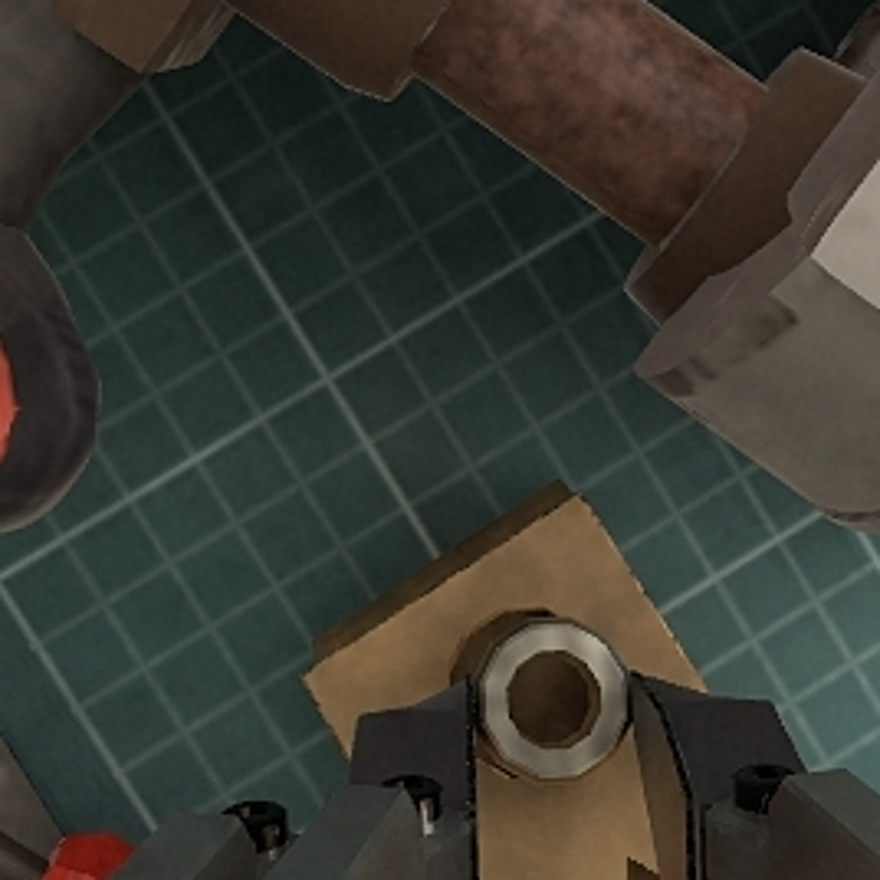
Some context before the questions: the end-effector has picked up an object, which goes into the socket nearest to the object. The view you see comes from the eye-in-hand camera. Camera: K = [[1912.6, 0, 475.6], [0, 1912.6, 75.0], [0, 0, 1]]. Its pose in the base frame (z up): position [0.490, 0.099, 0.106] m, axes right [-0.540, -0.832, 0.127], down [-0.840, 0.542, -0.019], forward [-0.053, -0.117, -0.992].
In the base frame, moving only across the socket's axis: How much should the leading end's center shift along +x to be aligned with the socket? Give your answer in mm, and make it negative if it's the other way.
+2
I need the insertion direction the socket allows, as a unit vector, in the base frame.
[-0.36, 0.00, -0.93]
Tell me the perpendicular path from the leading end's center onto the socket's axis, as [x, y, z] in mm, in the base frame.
[2.3, 2.0, -0.9]
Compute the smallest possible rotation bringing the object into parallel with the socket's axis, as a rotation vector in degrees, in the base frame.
[-3, 3, 1]
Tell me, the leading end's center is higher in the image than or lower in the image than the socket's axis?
Lower
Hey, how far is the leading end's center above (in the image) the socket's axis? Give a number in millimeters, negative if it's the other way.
-1
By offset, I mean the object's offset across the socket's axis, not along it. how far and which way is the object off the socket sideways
3 mm right
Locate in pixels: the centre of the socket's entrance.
(525, 691)
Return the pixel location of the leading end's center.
(548, 699)
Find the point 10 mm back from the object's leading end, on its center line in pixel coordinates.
(552, 699)
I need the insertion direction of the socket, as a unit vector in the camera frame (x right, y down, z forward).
[0.07, 0.32, 0.95]
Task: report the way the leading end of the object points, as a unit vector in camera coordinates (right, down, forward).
[-0.01, 0.31, 0.95]
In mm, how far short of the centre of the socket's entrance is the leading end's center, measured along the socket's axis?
Hard to tell when looking along the axis: roughly 0 to 15 mm. A look from the side would settle it.
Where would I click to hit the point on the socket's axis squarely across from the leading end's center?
(523, 691)
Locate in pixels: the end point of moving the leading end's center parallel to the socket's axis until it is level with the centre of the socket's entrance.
(550, 699)
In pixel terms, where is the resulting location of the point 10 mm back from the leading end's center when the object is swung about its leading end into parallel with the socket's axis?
(545, 698)
